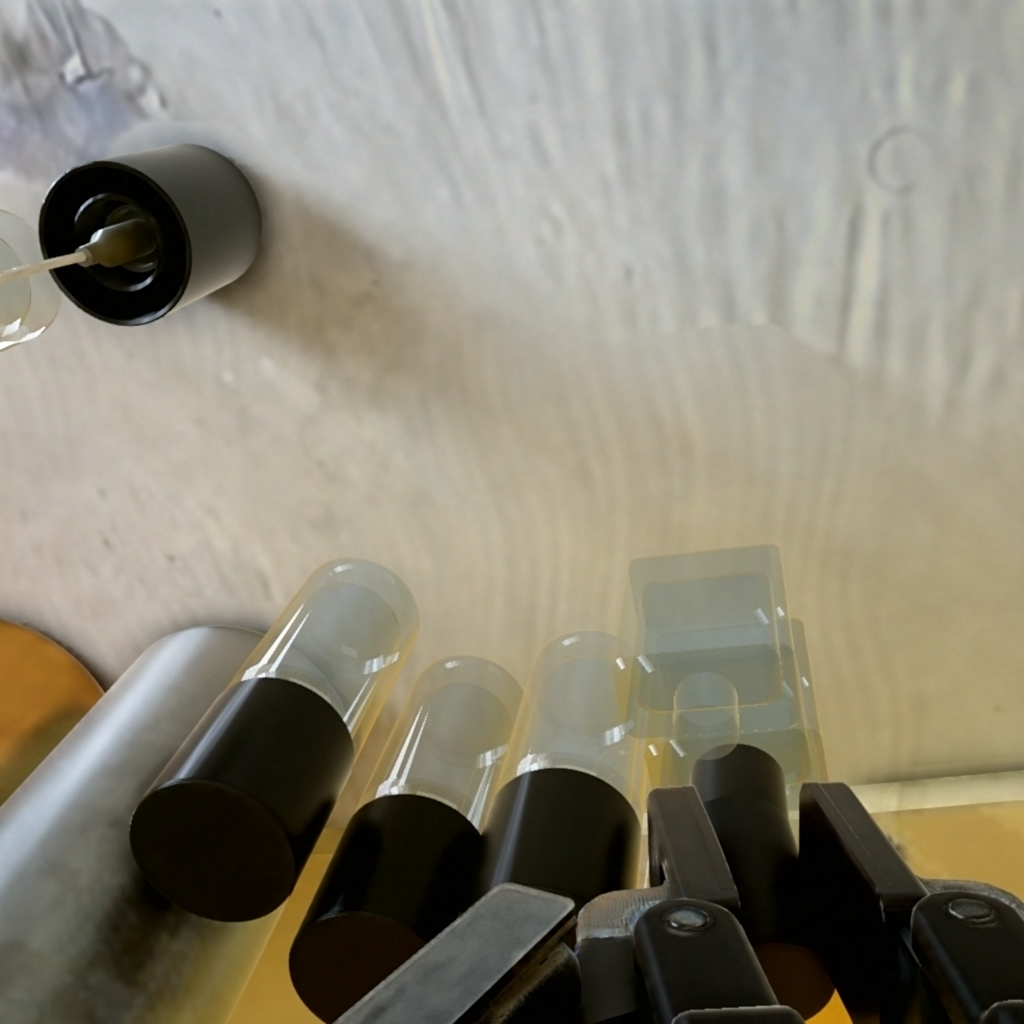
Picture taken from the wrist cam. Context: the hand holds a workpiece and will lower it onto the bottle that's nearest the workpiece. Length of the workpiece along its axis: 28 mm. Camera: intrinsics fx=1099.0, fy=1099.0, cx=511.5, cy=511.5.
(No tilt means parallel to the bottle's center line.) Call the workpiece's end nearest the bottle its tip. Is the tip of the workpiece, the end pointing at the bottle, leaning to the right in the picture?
No
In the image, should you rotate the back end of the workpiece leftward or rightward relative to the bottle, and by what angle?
Leftward, 10°
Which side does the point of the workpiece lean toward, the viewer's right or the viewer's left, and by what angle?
The viewer's left, 10°
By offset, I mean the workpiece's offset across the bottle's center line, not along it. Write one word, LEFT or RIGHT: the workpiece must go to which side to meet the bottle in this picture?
LEFT
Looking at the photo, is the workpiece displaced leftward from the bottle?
No
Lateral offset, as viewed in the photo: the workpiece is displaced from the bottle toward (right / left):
Right
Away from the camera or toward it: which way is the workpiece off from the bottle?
toward
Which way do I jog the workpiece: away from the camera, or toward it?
away
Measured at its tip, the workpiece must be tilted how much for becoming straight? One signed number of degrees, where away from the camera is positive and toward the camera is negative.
+7°
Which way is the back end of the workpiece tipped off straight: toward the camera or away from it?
The back end is tipped away from the camera.
